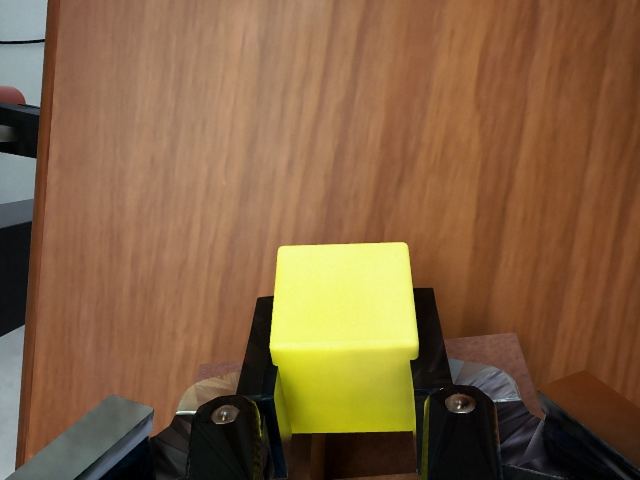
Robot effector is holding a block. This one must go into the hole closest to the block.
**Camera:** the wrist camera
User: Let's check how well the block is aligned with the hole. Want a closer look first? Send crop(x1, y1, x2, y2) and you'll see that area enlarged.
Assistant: crop(230, 110, 600, 480)
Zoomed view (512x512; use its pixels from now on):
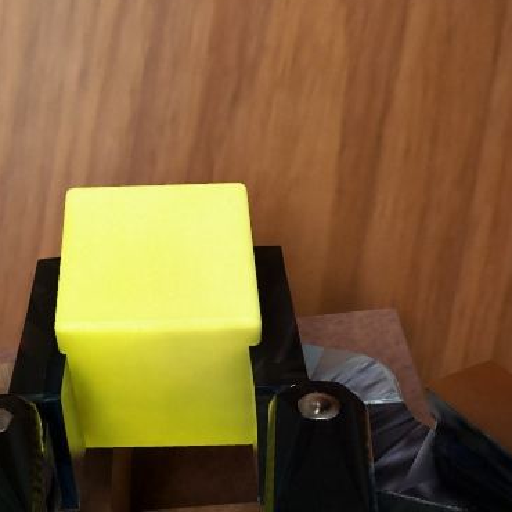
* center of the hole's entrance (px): (202, 430)
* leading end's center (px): (166, 371)
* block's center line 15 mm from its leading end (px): (162, 312)
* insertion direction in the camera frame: [0.17, 0.85, 0.50]
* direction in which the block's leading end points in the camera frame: [0.06, 0.76, 0.65]
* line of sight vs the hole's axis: 44.5 degrees
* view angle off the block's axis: 37.8 degrees
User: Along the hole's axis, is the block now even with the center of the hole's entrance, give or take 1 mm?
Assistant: no
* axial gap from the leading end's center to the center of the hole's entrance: 13 mm
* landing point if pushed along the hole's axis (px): (177, 427)
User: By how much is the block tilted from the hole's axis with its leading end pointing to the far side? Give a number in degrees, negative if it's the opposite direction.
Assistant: +10.6
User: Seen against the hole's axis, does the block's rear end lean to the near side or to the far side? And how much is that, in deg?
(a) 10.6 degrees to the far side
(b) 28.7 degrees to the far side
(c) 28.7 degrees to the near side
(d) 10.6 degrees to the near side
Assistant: d
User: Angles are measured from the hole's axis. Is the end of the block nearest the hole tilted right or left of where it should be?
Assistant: left
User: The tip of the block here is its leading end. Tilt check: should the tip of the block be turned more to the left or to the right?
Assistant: right
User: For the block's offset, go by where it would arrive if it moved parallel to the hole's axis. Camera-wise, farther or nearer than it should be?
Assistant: Farther
